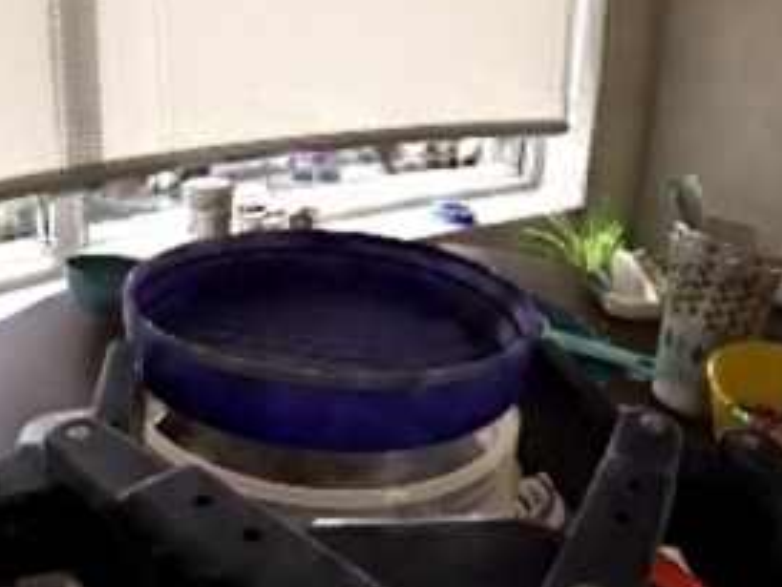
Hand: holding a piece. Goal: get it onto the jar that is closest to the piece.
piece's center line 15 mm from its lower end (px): (330, 290)
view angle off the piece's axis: 66°
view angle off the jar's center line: 63°

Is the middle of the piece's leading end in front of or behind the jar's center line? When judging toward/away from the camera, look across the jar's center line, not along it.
behind
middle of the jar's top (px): (324, 378)
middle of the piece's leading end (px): (326, 351)
